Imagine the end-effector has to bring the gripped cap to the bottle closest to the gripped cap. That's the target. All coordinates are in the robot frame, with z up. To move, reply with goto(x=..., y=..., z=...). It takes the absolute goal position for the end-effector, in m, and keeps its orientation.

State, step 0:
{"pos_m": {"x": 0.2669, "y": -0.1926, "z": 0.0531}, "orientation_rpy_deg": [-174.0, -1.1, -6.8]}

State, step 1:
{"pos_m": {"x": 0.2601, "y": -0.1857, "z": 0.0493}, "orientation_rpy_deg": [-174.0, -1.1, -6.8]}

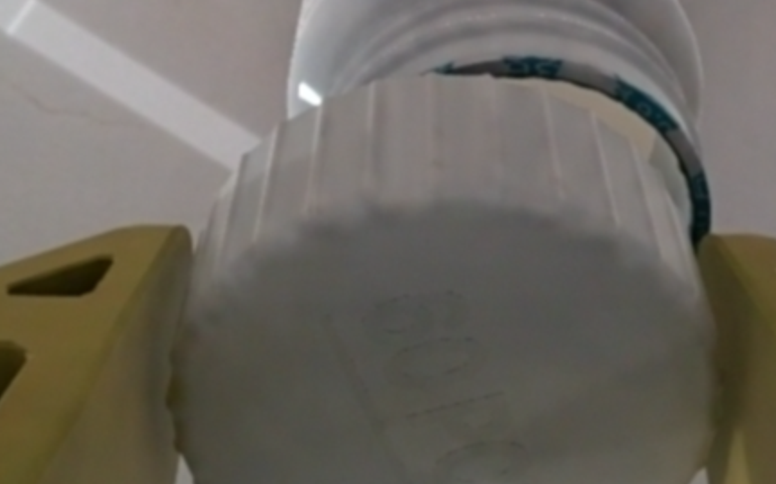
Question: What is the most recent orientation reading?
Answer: [-174.0, -1.1, -6.8]

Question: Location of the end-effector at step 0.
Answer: {"x": 0.2669, "y": -0.1926, "z": 0.0531}

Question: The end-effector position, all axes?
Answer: {"x": 0.2601, "y": -0.1857, "z": 0.0493}
